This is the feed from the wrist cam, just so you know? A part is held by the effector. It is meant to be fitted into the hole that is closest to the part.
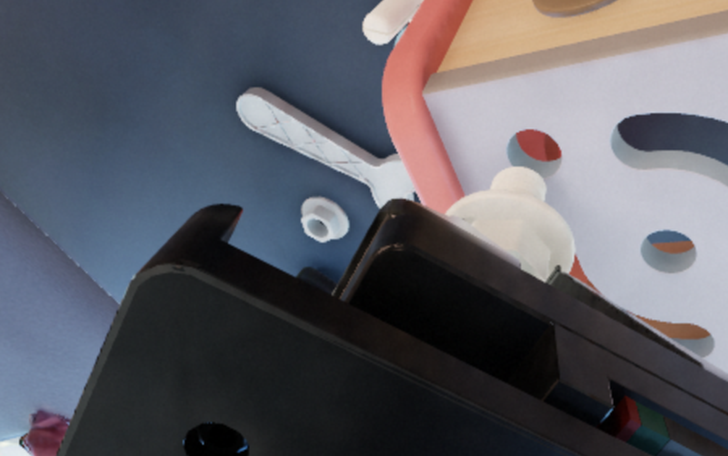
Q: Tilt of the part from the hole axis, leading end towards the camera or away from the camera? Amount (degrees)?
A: 3° away
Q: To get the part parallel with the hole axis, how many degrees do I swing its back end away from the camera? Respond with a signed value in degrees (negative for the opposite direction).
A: 3
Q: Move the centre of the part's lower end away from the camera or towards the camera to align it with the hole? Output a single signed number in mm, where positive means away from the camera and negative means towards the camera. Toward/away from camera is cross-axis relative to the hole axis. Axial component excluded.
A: -3
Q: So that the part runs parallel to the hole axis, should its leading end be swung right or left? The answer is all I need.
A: right
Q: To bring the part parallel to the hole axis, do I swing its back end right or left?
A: left
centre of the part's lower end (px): (521, 184)
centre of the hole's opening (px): (534, 154)
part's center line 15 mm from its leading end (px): (513, 219)
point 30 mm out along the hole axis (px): (501, 220)
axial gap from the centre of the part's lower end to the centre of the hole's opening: 10 mm
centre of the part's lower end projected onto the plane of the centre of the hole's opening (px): (531, 163)
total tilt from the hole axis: 8°
